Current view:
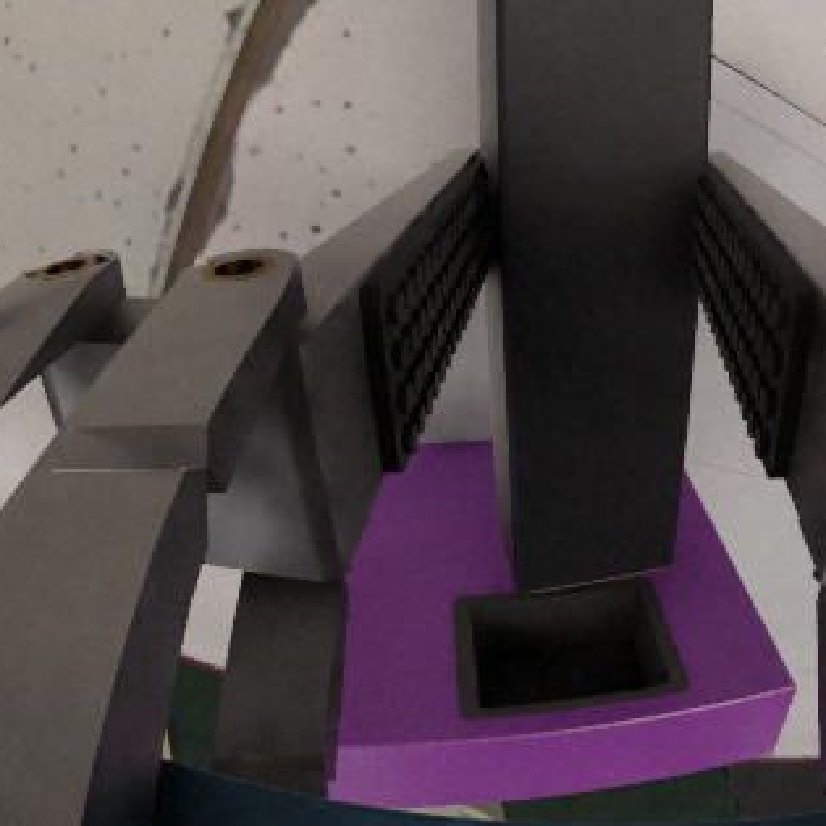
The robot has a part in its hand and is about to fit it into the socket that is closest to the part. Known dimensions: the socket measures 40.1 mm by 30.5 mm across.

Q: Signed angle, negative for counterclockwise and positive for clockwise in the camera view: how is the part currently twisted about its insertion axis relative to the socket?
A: -5°
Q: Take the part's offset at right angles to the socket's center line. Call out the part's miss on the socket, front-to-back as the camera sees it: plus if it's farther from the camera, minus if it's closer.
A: +19 mm
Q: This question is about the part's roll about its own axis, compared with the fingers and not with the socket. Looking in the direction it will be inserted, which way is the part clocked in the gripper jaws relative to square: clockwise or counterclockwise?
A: Counterclockwise
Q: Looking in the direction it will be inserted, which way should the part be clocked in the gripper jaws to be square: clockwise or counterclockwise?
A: Clockwise
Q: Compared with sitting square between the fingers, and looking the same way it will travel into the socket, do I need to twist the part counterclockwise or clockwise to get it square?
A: clockwise
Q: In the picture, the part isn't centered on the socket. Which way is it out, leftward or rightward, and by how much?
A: Rightward, 4 mm
